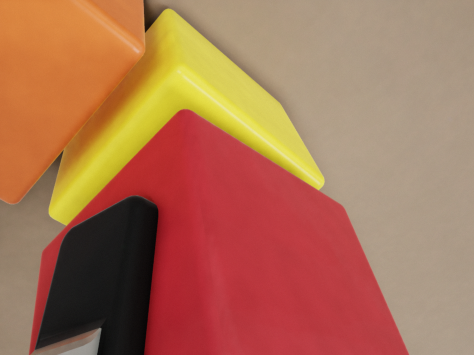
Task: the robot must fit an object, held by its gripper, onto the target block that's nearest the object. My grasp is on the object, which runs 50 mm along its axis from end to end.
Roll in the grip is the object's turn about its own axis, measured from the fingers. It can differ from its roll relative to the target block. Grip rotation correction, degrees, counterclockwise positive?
-4.5°

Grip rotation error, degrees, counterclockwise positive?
+4.5°

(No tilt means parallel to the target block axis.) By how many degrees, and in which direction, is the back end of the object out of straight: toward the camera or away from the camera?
12.2°, away from the camera

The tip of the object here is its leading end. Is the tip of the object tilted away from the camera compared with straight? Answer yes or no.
no

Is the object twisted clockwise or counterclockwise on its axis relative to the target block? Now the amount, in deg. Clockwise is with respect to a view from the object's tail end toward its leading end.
counterclockwise, 1.8°
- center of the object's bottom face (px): [197, 225]
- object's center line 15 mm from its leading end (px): [206, 281]
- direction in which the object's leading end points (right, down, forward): [-0.18, -0.70, 0.69]
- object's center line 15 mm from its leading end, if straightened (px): [205, 271]
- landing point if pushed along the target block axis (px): [193, 200]
